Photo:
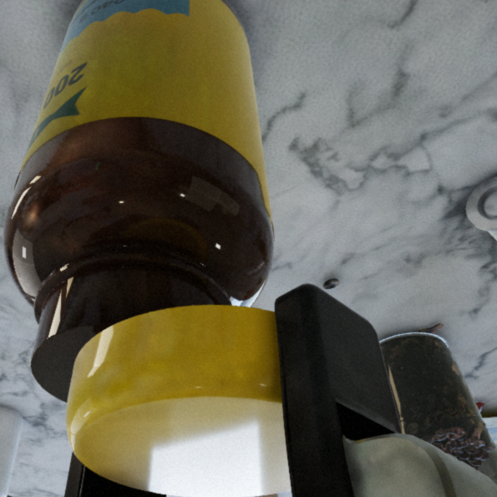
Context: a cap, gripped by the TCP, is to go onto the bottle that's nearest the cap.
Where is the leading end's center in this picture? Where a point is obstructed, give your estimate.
[212, 382]

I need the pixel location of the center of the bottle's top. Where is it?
[129, 376]

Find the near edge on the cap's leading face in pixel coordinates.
[227, 303]

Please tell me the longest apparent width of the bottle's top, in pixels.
196

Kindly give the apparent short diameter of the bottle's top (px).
92

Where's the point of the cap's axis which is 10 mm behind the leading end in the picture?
[213, 430]

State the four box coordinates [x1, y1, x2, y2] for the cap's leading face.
[73, 303, 353, 435]

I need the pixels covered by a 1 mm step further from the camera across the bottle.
1.9

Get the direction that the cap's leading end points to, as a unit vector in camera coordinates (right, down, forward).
[0.02, -0.74, 0.67]

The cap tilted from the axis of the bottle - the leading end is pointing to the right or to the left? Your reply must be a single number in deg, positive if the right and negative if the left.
0.9

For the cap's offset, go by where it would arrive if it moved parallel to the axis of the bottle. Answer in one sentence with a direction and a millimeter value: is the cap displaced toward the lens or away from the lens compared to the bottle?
It is displaced 22.7 mm toward the lens.
